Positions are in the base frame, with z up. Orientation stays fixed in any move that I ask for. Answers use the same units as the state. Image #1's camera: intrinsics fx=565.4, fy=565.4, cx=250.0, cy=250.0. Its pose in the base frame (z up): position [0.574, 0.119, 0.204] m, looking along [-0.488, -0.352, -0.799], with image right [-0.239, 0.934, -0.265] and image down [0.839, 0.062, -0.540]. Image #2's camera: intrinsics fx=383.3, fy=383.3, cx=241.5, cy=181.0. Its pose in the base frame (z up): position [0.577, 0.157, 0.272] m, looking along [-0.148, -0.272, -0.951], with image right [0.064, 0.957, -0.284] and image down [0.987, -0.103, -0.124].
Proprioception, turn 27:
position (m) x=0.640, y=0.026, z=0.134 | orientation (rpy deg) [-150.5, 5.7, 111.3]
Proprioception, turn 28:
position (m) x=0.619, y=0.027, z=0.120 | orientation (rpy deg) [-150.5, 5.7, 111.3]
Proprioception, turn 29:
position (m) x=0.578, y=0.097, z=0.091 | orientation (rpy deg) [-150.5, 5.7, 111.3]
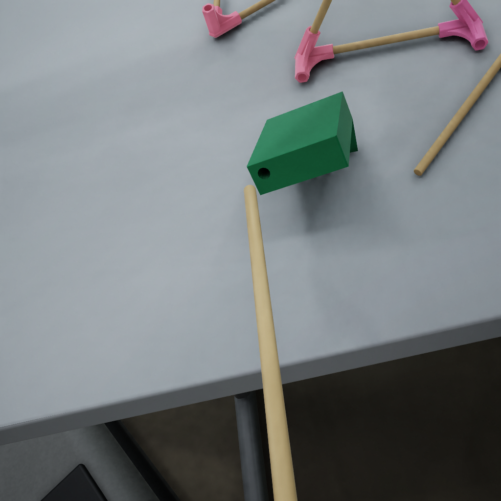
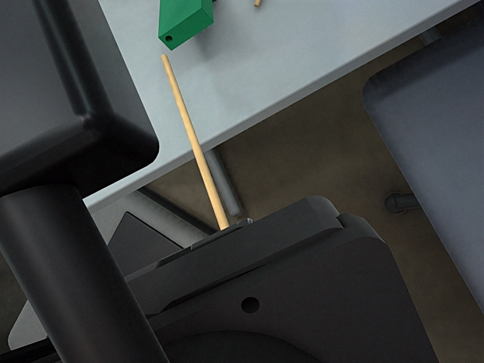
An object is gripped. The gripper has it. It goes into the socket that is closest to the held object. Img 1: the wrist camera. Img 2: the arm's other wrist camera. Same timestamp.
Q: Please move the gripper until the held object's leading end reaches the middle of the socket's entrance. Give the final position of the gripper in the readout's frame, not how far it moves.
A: x=0.553, y=0.091, z=0.070
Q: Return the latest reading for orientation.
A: [-150.5, 5.7, 111.3]
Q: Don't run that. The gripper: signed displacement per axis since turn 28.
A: x=-0.041, y=0.070, z=-0.029
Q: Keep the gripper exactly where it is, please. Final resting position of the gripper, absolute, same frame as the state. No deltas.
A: x=0.578, y=0.097, z=0.091
